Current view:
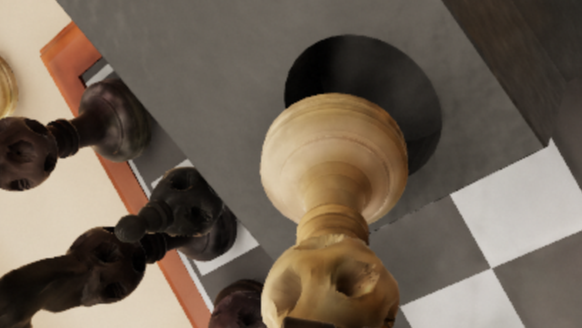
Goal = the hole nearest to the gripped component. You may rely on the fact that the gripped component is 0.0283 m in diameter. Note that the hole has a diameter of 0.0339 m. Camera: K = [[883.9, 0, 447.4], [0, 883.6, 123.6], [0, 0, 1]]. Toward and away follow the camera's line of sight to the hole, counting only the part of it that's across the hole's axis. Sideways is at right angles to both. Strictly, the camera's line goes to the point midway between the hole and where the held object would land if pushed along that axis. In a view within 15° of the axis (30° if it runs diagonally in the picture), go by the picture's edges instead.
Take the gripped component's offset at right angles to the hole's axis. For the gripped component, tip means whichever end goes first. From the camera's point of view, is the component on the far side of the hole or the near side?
The far side

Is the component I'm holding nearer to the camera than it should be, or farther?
It's farther than it should be.

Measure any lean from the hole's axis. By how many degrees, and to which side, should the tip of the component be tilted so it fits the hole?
16.9° to the right

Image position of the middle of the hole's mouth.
(361, 112)

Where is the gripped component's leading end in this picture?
(335, 153)

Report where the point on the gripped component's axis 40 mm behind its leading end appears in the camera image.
(330, 286)

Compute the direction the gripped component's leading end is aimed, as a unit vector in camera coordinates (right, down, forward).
[-0.09, -0.50, 0.86]

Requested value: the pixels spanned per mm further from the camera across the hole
4.1

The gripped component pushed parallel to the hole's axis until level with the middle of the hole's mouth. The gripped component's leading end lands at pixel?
(351, 132)
